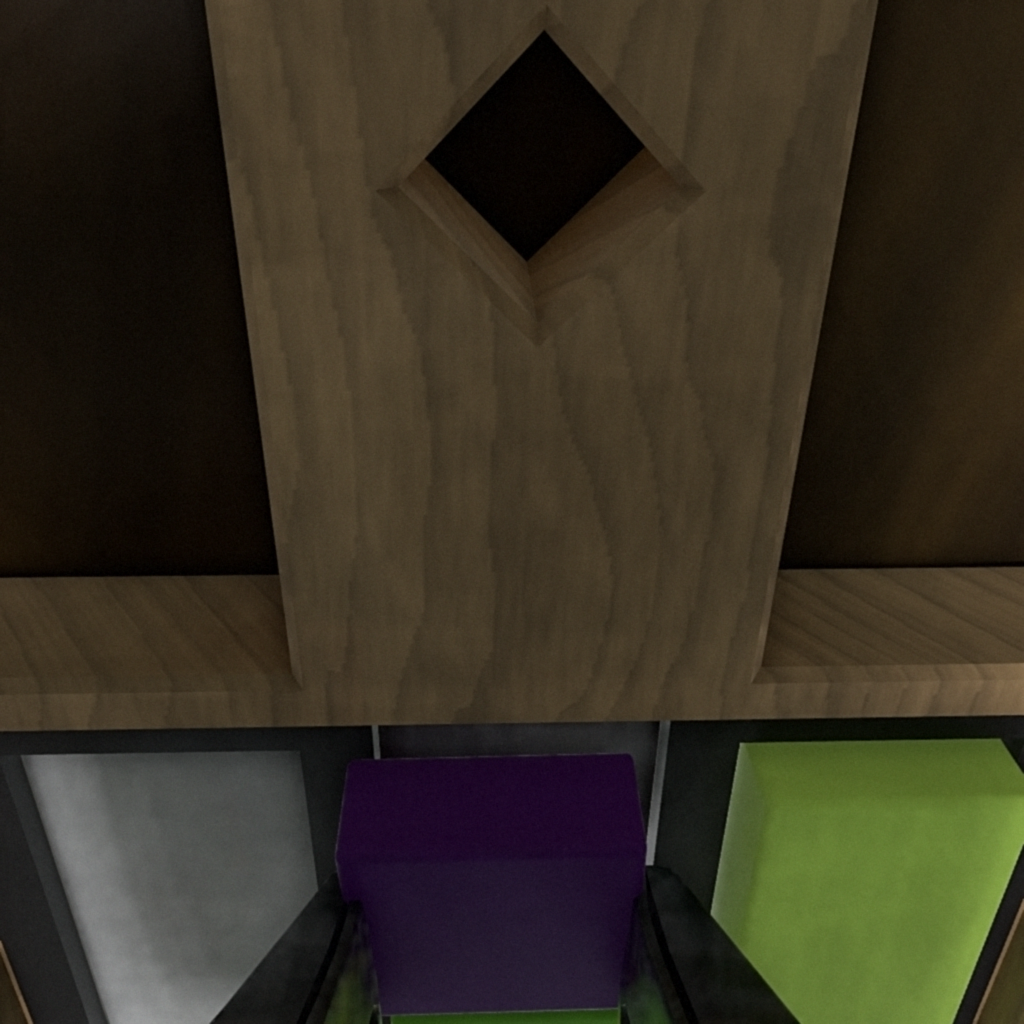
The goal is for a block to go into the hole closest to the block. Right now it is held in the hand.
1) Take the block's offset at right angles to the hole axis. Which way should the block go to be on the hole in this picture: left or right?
right
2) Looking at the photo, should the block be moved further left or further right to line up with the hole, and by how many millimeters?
Further right, 2.9 mm
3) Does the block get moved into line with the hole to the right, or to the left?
right
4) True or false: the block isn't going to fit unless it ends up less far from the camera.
False
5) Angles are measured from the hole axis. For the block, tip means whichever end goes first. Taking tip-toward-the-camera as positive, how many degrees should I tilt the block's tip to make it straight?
-6 degrees
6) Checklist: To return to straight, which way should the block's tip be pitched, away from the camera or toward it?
The tip should be pitched 6° away from the camera.
